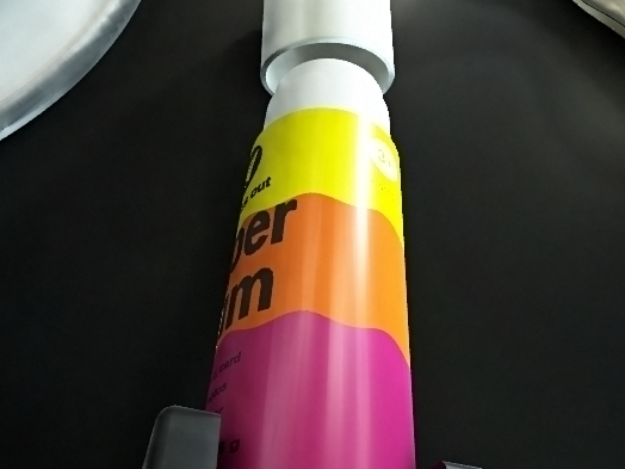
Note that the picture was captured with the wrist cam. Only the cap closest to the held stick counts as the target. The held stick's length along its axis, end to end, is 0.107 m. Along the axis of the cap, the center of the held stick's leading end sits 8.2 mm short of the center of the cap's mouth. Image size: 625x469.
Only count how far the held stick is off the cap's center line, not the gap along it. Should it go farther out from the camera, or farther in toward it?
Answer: Farther out from the camera, 3.0 mm.
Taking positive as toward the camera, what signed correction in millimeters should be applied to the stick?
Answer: -3.0 mm
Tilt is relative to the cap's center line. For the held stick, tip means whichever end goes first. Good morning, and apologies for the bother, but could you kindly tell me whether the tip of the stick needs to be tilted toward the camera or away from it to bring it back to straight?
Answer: Toward
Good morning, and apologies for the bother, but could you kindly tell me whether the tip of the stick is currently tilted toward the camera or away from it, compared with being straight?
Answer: Away
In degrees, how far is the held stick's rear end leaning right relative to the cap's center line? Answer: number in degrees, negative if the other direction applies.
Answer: -3
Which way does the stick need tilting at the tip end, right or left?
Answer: Left
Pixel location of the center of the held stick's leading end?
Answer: [328, 103]
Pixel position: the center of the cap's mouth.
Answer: [327, 78]
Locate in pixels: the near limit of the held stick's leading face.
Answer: [329, 57]
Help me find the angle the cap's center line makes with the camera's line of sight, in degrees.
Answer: 58°
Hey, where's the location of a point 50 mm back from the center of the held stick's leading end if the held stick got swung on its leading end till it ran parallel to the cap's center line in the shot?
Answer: [330, 332]
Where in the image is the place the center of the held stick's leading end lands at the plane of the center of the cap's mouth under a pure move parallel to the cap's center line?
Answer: [328, 71]
